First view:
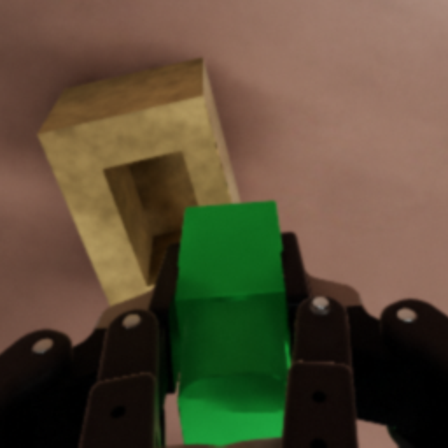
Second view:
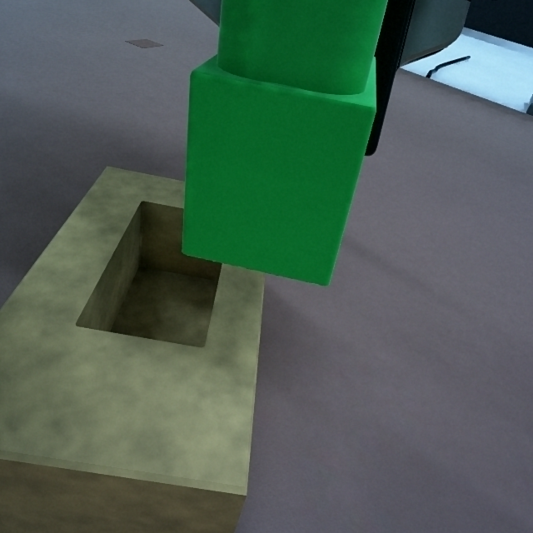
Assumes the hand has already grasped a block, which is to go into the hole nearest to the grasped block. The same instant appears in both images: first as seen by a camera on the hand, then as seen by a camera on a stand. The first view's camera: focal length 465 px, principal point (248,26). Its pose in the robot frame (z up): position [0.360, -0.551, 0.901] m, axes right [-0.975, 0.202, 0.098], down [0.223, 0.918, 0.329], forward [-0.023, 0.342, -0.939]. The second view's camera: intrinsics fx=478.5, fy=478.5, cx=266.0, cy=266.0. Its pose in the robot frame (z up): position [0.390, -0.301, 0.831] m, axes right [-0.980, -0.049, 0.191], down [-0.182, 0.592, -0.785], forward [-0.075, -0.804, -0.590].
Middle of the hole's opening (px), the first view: (163,222)
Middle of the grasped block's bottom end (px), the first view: (236,274)
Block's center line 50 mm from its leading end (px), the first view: (239,430)
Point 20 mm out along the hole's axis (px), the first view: (159,260)
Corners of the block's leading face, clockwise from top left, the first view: (184,206), (275,199), (282,334), (201,341)
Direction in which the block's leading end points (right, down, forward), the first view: [-0.04, -0.31, 0.95]
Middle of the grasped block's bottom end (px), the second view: (278,204)
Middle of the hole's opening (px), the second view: (167,261)
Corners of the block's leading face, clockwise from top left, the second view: (246,150), (344,170), (328,288), (180,254)
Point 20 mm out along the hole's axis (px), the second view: (172,204)
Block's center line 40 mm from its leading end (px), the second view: (307,37)
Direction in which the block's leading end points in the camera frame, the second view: [-0.14, 0.81, 0.57]
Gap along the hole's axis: 29.5 mm
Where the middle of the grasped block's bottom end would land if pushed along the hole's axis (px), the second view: (258,290)
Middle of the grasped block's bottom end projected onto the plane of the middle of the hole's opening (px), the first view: (231,217)
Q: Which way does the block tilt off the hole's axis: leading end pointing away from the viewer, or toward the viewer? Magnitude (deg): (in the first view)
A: Away, 1 deg
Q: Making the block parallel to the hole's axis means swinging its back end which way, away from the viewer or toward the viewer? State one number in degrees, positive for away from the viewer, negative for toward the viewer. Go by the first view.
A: 1
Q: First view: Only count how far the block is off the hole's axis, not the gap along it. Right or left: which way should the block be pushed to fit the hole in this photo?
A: It should be pushed to the left.
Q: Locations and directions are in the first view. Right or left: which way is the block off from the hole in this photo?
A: It's off to the right.
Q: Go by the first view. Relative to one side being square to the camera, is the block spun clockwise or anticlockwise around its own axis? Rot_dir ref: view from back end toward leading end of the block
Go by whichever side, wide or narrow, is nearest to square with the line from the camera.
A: Anticlockwise
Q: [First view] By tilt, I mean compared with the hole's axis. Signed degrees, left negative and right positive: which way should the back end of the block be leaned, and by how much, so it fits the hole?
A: +3°
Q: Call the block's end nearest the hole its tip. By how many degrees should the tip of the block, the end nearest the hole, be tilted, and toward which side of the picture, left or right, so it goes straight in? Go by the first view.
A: 3° to the left
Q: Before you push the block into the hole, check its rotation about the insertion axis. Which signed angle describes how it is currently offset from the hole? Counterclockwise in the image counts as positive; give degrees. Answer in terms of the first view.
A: -8°
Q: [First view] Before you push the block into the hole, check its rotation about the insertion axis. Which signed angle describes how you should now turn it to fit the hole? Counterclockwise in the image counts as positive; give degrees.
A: +8°
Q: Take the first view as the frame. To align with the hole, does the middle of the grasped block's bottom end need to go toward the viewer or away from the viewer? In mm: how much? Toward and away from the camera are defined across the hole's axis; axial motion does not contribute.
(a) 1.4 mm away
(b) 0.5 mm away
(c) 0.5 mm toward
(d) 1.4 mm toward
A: a
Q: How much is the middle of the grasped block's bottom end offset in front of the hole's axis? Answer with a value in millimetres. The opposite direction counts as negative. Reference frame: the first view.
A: 1.4
